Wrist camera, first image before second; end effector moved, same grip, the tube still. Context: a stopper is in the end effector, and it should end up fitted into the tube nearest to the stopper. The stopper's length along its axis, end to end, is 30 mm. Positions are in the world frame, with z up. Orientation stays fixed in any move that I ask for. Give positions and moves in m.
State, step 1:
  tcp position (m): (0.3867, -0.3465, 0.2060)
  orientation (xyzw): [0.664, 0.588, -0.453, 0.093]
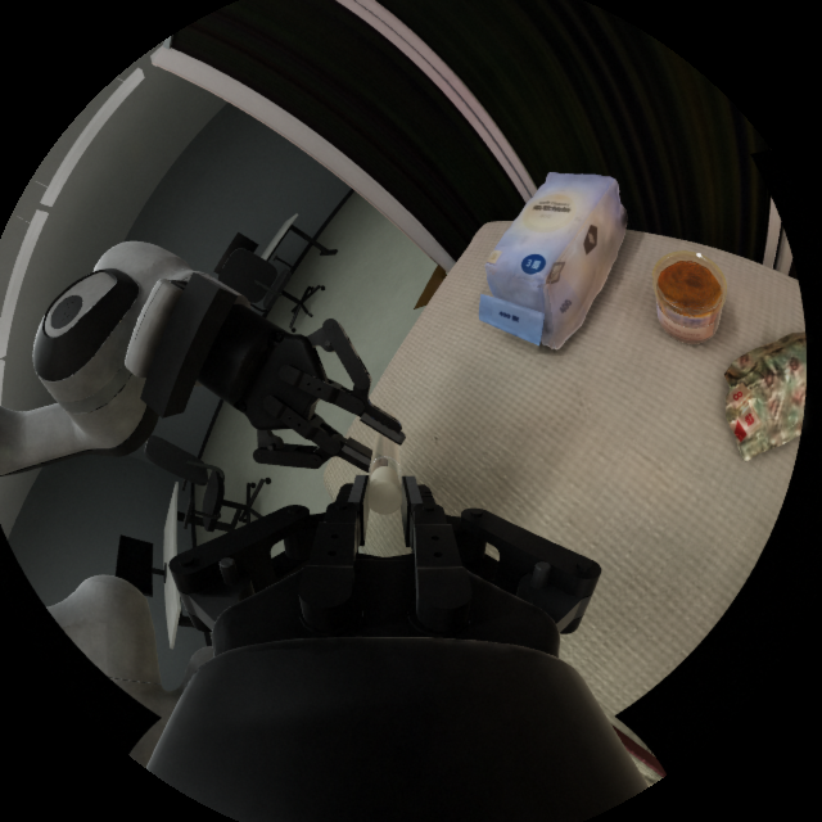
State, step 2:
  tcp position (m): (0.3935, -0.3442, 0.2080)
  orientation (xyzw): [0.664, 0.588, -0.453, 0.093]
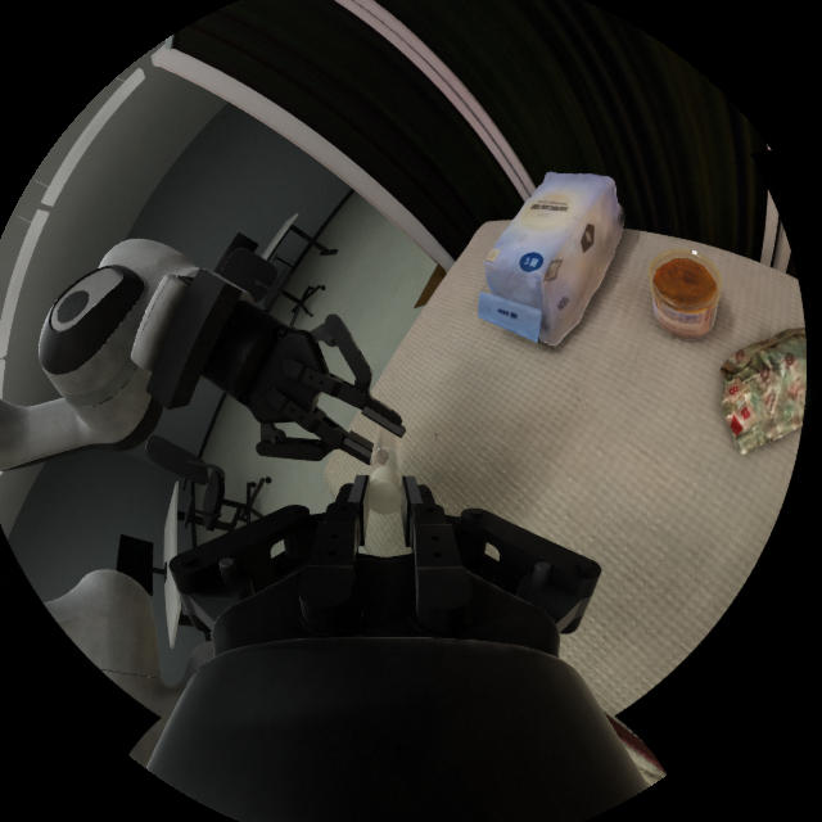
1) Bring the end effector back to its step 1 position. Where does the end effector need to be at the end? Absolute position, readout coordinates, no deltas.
(0.3867, -0.3465, 0.2060)
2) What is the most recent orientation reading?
[0.664, 0.588, -0.453, 0.093]
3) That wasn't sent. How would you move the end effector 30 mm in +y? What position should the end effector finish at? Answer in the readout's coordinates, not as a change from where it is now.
(0.3935, -0.3142, 0.2080)
